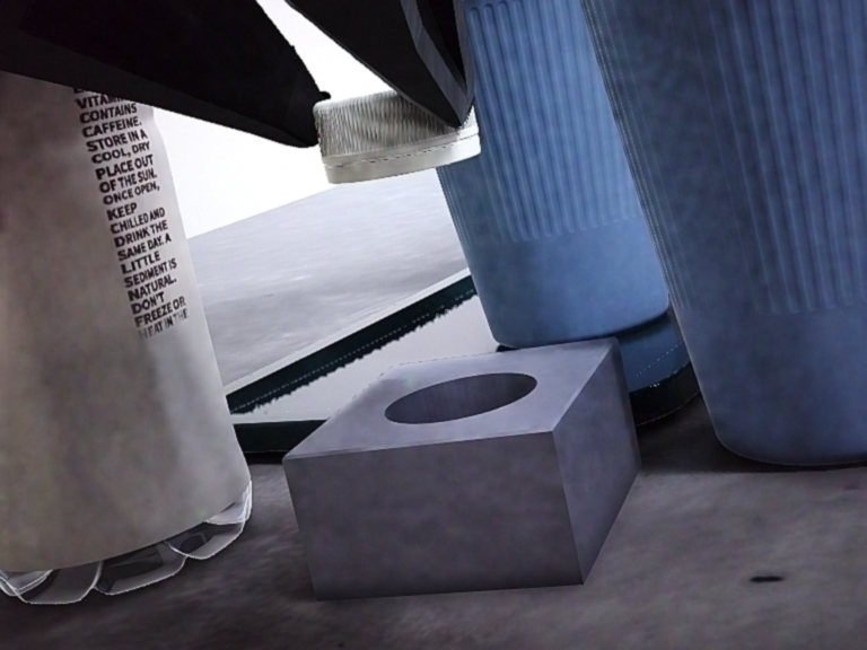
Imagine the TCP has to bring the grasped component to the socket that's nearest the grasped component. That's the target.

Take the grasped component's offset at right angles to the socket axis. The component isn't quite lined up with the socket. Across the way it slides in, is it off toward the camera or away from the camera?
toward
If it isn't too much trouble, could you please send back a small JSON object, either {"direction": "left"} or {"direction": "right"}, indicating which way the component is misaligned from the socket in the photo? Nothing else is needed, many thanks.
{"direction": "left"}
